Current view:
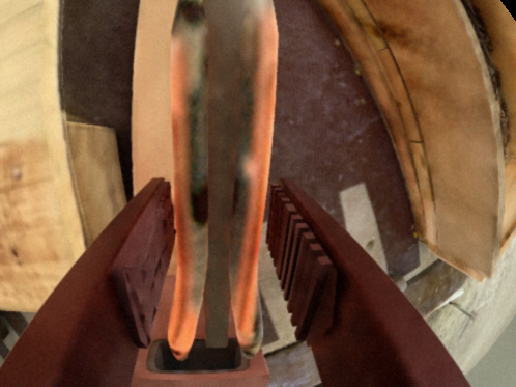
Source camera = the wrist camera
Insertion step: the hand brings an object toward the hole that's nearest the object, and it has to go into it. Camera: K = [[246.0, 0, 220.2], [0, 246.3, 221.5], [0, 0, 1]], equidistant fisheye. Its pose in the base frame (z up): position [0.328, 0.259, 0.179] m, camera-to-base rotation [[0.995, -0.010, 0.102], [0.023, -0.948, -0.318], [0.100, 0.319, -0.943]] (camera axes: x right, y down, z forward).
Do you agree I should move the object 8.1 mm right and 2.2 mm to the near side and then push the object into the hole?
No. That move goes the wrong way. Tilt the object's tail end 14° to the far side, pivoting on its leading end. Twist it 2° counterclockwise, as seen from its tail end. Move the object 8.1 mm left and 2.2 mm to the near side. Then push it straight in.
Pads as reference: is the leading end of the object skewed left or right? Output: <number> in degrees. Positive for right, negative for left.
-1
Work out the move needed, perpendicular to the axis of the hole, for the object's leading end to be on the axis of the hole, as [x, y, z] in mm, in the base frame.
[-8.2, 0.1, 1.7]
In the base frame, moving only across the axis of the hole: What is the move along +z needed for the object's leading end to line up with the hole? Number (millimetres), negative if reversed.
1.7
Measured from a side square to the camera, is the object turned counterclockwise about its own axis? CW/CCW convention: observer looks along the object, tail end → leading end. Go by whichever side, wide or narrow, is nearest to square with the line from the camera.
Yes
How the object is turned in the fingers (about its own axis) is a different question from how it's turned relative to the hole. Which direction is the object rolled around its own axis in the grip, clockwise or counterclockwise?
Counterclockwise
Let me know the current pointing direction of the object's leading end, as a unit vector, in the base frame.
[0.02, -0.97, -0.25]
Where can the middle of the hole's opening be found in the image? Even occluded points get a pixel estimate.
[198, 355]
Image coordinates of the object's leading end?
[215, 343]
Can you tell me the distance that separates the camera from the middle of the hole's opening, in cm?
12.3 cm
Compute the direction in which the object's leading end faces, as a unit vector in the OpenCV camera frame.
[-0.03, 0.84, 0.54]
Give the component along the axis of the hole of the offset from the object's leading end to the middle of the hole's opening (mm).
6.3 mm
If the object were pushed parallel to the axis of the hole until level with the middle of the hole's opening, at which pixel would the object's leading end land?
[215, 352]
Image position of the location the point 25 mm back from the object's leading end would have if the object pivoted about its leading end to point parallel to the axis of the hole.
[216, 302]
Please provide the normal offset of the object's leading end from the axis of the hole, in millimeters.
8.4 mm
